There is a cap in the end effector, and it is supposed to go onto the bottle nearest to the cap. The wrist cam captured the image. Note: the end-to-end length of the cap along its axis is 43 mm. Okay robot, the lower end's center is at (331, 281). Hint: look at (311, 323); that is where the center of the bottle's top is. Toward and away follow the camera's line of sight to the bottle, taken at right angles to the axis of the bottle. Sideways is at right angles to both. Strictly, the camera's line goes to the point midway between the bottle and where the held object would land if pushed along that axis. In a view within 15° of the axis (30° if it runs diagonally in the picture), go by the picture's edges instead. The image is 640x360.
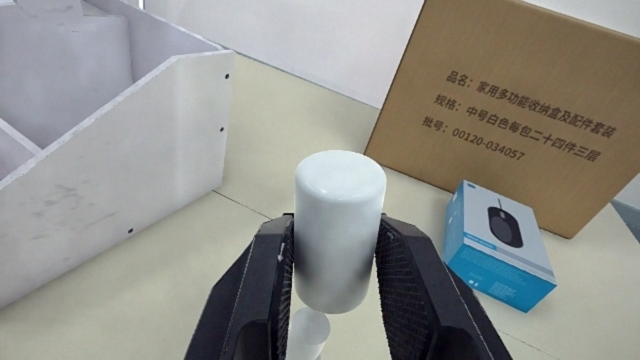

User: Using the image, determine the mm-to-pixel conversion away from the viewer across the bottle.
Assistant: 2.5

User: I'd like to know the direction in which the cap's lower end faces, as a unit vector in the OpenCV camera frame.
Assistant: [-0.04, 0.83, 0.55]

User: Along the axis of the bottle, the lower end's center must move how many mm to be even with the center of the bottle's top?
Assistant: 22.8 mm

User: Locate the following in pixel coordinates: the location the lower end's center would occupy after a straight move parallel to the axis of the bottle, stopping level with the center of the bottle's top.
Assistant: (313, 320)

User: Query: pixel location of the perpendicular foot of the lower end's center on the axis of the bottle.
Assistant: (329, 285)

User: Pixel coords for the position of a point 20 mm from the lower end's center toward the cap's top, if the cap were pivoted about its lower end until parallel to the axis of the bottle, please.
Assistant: (350, 239)

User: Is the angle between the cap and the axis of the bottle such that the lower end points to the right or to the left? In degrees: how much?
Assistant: Right, 12.4 deg

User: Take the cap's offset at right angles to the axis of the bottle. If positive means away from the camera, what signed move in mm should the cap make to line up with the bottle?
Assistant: -1.7 mm

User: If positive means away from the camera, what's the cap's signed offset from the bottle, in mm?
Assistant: +1.7 mm

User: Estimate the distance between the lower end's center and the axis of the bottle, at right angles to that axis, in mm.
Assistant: 1.7 mm
